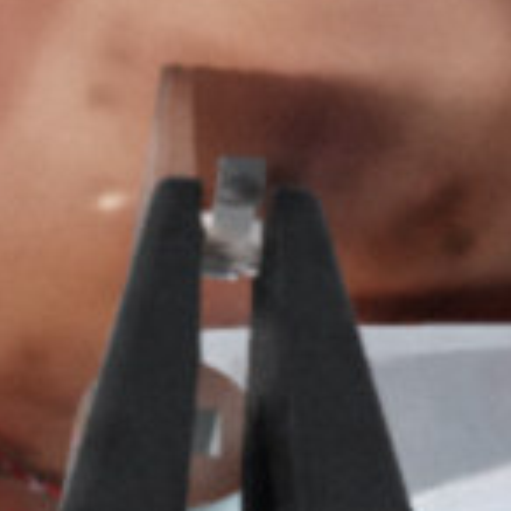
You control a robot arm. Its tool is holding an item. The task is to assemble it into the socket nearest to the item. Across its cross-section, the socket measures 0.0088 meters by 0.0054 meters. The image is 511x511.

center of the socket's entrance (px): [172, 427]
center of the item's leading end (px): [219, 270]
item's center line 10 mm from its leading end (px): [230, 224]
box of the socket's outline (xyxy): [123, 399, 219, 456]
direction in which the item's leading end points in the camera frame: [-0.03, 0.49, 0.87]
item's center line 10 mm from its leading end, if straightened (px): [238, 183]
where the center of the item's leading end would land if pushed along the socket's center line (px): [182, 431]
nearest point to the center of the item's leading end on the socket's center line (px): [207, 267]
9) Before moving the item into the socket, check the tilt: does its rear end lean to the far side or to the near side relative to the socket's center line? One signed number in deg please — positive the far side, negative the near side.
-24
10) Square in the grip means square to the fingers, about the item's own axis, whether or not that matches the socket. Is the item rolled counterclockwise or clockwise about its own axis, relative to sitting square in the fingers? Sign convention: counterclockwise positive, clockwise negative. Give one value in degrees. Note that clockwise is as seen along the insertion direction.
-1
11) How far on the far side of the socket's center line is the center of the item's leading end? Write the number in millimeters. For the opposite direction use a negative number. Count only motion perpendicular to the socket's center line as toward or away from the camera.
0
